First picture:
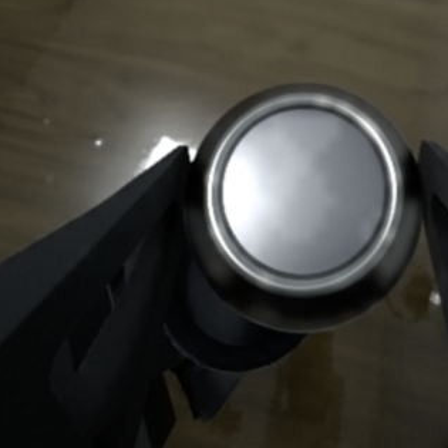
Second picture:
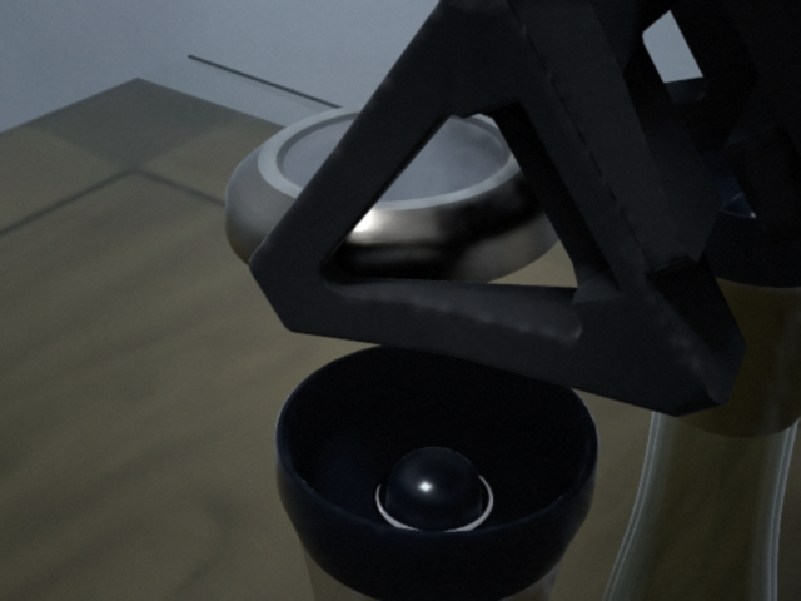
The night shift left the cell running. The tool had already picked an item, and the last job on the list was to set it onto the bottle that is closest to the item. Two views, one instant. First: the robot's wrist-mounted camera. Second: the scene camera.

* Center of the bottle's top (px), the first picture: (242, 261)
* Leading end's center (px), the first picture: (304, 193)
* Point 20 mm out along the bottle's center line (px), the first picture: (232, 262)
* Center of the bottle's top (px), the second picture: (437, 427)
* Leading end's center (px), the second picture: (396, 214)
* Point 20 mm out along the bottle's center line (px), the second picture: (440, 336)
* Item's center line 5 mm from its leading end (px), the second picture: (395, 190)
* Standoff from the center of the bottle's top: 30 mm
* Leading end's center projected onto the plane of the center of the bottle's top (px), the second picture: (394, 349)
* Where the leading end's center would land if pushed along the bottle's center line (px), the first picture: (305, 205)
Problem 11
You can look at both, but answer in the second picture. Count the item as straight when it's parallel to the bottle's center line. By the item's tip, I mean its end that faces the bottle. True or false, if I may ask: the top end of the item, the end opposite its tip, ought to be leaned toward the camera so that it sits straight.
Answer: True
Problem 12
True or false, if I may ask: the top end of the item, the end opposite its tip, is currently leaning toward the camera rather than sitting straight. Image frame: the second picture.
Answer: False
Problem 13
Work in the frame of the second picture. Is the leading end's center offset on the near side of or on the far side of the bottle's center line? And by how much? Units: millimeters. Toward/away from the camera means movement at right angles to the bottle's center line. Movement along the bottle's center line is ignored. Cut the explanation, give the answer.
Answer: Far side, 25 mm
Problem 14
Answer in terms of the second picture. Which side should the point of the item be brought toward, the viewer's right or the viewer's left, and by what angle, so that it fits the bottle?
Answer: The viewer's left, 4°
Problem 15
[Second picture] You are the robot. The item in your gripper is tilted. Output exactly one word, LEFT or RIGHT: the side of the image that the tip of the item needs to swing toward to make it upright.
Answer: LEFT
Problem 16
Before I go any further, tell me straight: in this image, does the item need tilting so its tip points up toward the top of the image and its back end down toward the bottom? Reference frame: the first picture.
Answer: Yes
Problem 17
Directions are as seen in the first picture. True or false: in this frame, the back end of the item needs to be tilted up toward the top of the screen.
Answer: False
